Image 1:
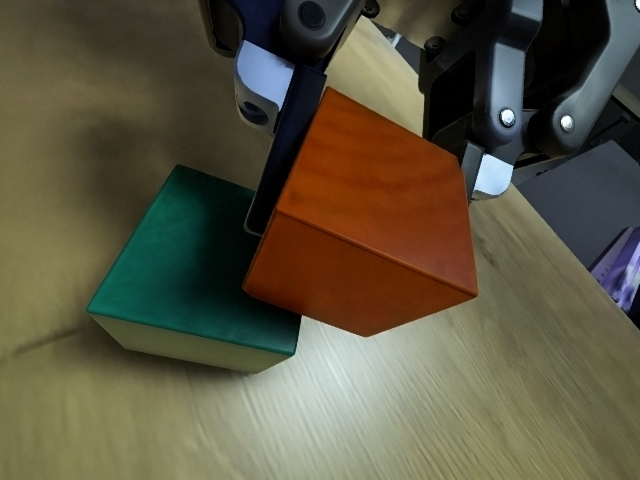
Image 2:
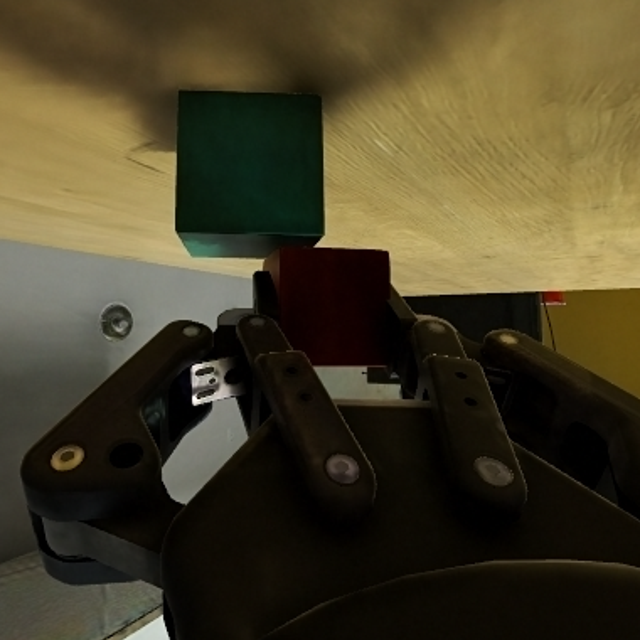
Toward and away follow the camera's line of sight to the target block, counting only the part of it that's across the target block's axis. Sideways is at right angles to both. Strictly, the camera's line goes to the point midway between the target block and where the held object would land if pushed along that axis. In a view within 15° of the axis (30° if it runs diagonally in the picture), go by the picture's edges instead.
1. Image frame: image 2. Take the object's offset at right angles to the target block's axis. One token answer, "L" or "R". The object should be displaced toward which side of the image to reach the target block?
L
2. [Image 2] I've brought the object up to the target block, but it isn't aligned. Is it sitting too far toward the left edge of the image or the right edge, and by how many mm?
The right edge, 27.2 mm
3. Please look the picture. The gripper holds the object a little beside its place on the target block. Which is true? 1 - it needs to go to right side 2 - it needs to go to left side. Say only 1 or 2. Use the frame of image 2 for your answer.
2
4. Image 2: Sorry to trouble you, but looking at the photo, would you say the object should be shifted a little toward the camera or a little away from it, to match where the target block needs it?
away
